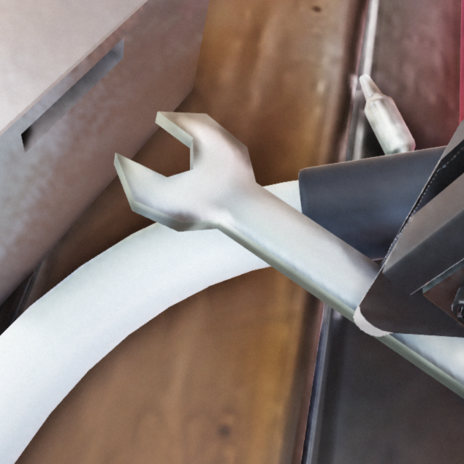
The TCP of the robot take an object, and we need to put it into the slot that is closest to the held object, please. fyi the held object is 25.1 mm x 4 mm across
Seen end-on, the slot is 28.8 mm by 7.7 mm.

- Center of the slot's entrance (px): (76, 92)
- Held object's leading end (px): (136, 135)
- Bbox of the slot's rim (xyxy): [20, 37, 124, 153]
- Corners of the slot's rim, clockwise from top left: (20, 134), (124, 37), (123, 57), (24, 153)
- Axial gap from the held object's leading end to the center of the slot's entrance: 14.4 mm
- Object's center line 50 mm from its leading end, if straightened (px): (345, 273)
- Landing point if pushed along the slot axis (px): (78, 97)
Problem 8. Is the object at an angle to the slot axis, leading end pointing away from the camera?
Yes
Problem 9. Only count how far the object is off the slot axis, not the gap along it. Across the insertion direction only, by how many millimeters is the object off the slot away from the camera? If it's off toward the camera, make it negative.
+2.6 mm
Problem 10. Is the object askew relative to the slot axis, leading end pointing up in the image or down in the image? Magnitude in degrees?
Up, 1.2°
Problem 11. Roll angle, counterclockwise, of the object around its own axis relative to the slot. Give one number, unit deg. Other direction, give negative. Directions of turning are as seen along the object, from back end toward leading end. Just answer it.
-7.1
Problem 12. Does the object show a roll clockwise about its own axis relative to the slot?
Yes
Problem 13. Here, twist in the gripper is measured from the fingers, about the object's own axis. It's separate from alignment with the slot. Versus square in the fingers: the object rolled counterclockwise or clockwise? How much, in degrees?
Counterclockwise, 0.3°
